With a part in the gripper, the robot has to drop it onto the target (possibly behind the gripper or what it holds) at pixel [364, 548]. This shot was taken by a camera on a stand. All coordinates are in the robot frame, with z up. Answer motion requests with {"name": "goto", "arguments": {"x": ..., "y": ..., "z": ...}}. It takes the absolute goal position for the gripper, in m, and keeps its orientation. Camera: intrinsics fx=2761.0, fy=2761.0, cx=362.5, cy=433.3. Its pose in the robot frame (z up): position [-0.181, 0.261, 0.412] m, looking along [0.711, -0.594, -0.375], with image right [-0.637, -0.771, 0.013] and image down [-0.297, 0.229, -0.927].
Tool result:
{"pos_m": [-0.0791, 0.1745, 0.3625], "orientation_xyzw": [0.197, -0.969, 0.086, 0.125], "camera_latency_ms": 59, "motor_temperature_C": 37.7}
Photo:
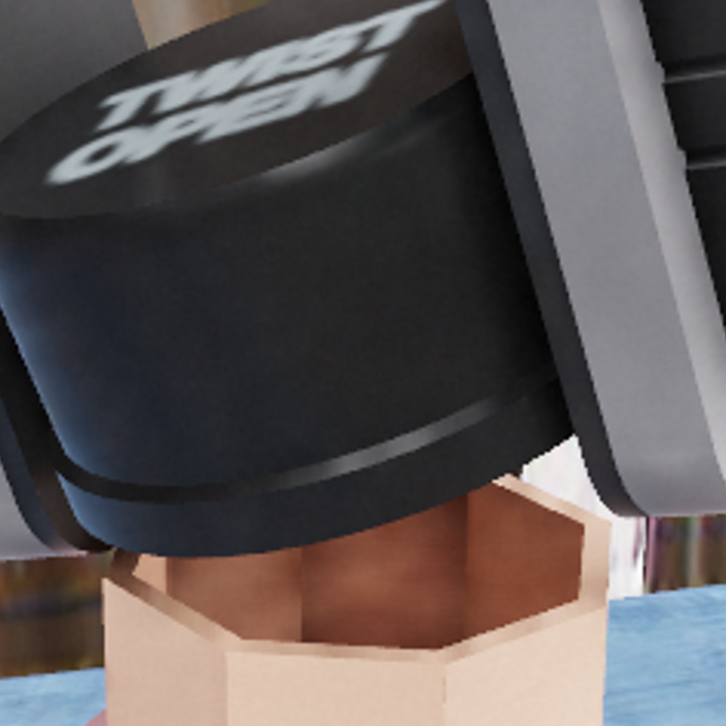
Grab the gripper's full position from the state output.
[-0.0791, 0.1745, 0.3625]

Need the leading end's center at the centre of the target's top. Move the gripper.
{"name": "goto", "arguments": {"x": -0.0794, "y": 0.1750, "z": 0.3538}}
